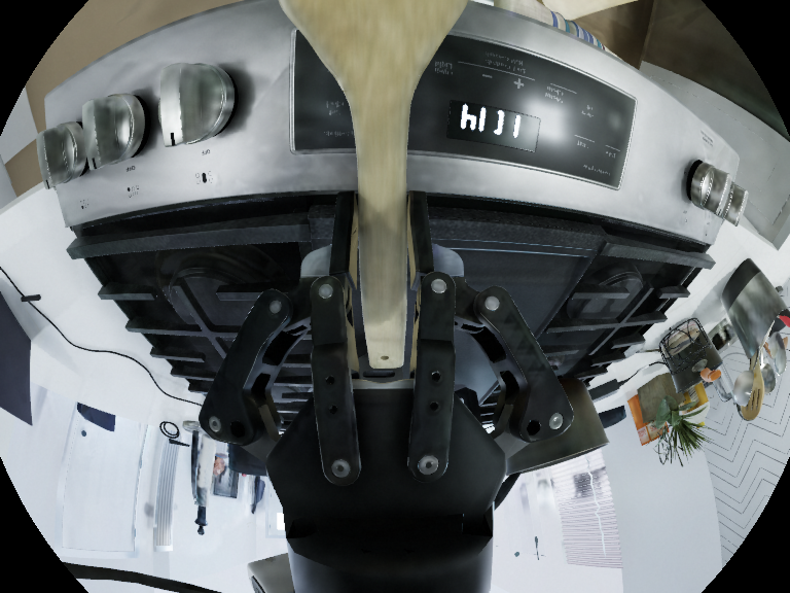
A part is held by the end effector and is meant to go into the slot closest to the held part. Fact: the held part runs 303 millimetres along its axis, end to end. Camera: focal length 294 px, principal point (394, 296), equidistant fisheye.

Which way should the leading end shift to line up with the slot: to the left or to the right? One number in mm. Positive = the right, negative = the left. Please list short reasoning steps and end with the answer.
Leading end at (386, 365), slot at (378, 374)
Gap along the axis ≈ 13.5 mm
Pushed straight in, it lands at (383, 368)
Its miss has a component of 5.0 px to the right
Scale that way ≈ 1.18 px/mm
Offset = 5.0 / 1.18 = 4.2 mm
=> -4.2
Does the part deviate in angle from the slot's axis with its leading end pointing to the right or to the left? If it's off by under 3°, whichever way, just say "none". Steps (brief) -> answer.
Leading end at (386, 365)
50 mm back along its center line: (385, 331)
If it were straight, that would be at (400, 353)
The difference has a component of 14.2 px to the left
At about 1.53 px/mm, that's 14.2 / 1.53 = 9.3 mm
Its tail end leans asin(9.3 / 50) = 11° that way, so its leading end points to the right
=> Right
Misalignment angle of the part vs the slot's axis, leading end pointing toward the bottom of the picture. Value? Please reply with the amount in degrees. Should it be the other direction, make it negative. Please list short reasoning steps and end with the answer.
Leading end at (386, 365)
50 mm back along its center line: (385, 331)
If it were straight, that would be at (400, 353)
The difference has a component of 23.0 px toward the top of the picture
At about 1.51 px/mm, that's 23.0 / 1.51 = 15.2 mm
Its tail end leans asin(15.2 / 50) = 18° that way, so its leading end points toward the bottom of the picture
=> 18
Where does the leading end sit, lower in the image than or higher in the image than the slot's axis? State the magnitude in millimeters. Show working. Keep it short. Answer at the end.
Leading end at (386, 365), slot at (378, 374)
Gap along the axis ≈ 13.5 mm
Pushed straight in, it lands at (383, 368)
Its miss has a component of 6.1 px toward the top of the picture
Scale that way ≈ 1.18 px/mm
Offset = 6.1 / 1.18 = 5.2 mm
=> Higher, 5.2 mm
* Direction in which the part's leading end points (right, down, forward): [0.00, 0.65, 0.76]
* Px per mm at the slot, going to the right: 1.2
